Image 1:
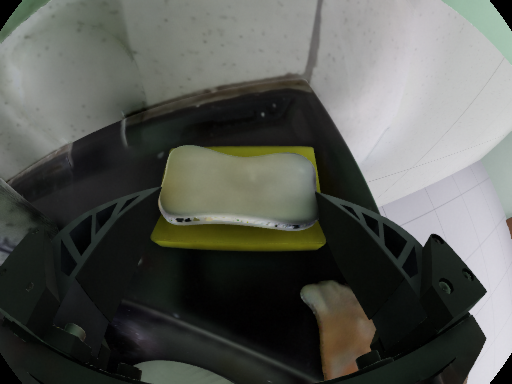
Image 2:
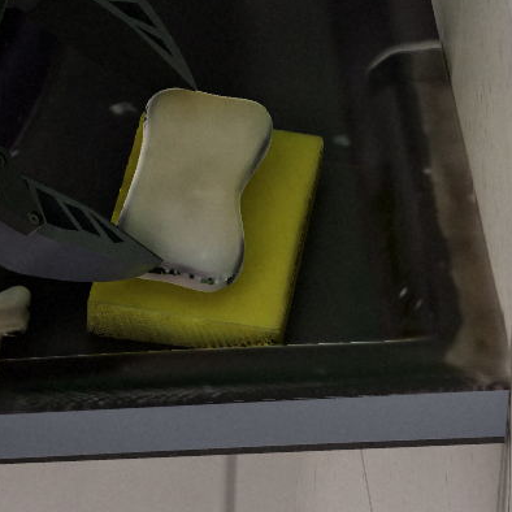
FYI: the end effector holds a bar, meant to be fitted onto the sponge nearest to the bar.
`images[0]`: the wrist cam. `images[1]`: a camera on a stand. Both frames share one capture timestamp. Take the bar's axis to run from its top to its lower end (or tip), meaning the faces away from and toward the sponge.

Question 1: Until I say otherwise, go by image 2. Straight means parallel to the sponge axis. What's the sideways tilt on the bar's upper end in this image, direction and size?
Right, 3°
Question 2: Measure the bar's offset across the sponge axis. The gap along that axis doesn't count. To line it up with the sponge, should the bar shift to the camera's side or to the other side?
the other side
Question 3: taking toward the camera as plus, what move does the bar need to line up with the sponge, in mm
-2 mm
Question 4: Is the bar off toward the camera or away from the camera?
toward the camera
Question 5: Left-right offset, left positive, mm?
7 mm
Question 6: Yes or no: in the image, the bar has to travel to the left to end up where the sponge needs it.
No
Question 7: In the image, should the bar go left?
No
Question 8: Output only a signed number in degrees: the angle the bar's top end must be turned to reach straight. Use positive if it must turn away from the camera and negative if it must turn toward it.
6
